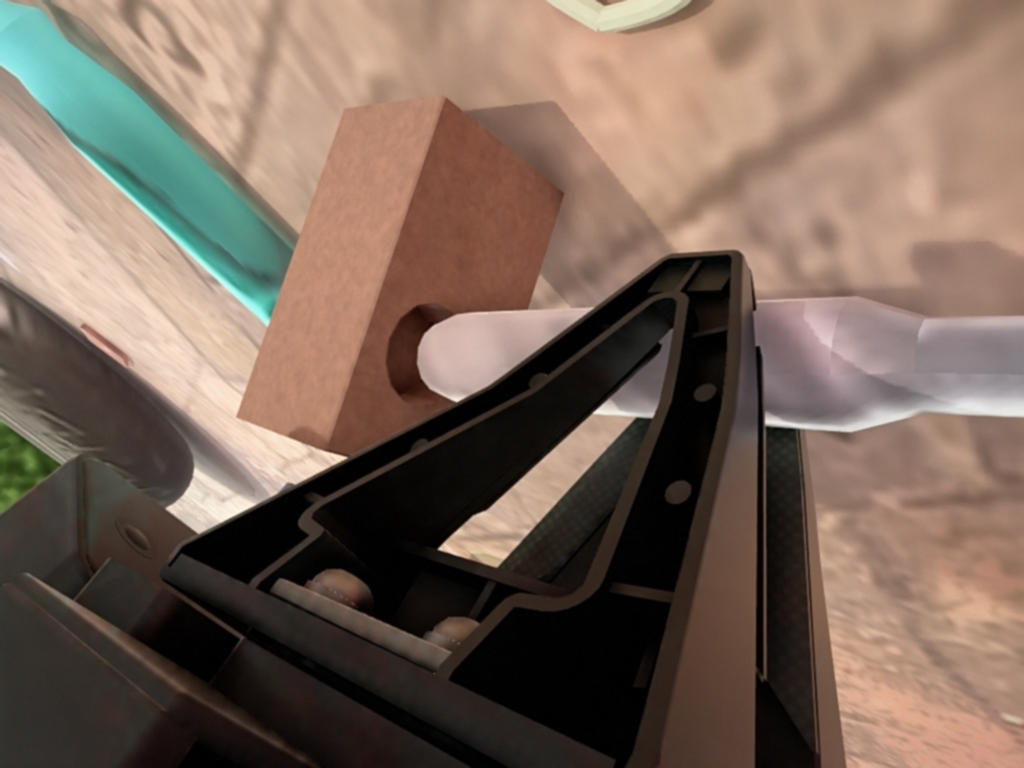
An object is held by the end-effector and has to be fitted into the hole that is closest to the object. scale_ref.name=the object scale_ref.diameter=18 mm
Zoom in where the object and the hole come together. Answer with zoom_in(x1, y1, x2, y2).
zoom_in(330, 250, 540, 460)
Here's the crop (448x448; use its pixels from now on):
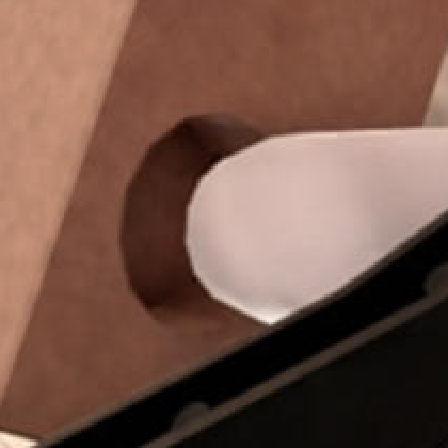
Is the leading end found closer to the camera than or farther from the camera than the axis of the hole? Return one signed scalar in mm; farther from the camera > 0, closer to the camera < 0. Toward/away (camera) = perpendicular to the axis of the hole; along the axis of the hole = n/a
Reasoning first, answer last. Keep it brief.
Leading end at (241, 231), hole at (208, 223)
Gap along the axis ≈ 5.4 mm
Pushed straight in, it lands at (204, 223)
Its miss has a component of 3.9 px closer to the camera
Scale that way ≈ 7.81 px/mm
Offset = 3.9 / 7.81 = 0.5 mm
Answer: -0.5
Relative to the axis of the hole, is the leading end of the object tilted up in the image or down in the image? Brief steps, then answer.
Leading end at (241, 231)
10 mm back along its center line: (318, 232)
If it were straight, that would be at (316, 246)
The difference has a component of 14.2 px up in the image
At about 11.12 px/mm, that's 14.2 / 11.12 = 1.3 mm
Its back end leans asin(1.3 / 10) = 7° that way, so its leading end points down in the image
Answer: down
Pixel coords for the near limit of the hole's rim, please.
(121, 206)
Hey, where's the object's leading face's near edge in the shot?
(182, 219)
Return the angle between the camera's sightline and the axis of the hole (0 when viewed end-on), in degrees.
42
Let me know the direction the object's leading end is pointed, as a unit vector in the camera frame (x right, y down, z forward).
[-0.75, -0.03, 0.66]
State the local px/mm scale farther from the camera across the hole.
7.8
